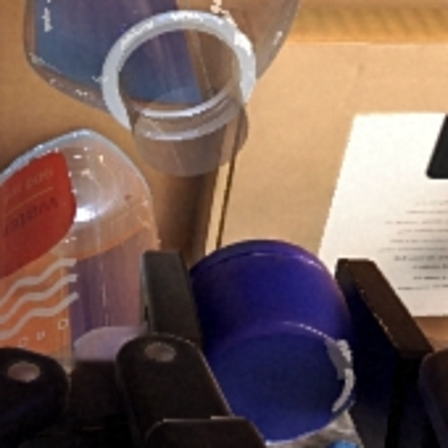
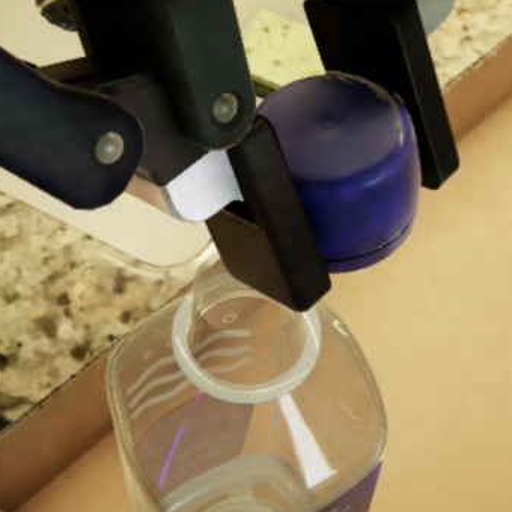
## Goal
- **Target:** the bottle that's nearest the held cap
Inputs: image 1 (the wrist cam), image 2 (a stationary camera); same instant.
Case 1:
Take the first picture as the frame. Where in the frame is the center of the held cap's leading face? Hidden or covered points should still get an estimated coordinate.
[254, 301]
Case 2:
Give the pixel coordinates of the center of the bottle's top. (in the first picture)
[191, 133]
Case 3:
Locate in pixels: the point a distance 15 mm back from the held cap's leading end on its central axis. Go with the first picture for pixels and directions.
[268, 360]
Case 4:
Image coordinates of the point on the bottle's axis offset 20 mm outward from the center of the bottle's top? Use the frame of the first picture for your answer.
[207, 202]
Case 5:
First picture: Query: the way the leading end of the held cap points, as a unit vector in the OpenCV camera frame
[0.00, -0.52, 0.85]
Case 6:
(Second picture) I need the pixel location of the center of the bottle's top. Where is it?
[247, 287]
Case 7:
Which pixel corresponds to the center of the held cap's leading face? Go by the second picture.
[336, 210]
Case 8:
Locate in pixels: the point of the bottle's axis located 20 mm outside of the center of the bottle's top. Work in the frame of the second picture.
[248, 231]
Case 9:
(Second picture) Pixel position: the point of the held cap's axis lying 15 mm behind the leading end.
[329, 153]
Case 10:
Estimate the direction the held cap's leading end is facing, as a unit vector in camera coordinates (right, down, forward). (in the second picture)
[0.10, 0.67, 0.73]
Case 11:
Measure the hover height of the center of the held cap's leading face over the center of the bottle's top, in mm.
31.8 mm
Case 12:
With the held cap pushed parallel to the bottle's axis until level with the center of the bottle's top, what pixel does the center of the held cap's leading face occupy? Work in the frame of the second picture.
[324, 304]
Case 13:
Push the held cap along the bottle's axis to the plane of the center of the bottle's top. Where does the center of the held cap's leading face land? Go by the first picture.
[224, 185]
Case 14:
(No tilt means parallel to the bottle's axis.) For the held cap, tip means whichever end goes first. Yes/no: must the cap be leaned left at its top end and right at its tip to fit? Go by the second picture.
no
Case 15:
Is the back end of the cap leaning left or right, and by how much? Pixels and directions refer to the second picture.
Left, 9°
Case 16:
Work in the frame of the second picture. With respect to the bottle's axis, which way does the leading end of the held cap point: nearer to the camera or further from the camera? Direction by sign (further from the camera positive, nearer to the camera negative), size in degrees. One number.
-3
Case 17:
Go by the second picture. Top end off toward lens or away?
away
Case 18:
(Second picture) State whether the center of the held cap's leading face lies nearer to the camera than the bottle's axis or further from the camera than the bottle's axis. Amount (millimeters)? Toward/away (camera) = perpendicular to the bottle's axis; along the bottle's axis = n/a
Nearer, 2.7 mm
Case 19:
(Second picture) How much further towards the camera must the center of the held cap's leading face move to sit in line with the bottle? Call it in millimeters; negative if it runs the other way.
-2.7
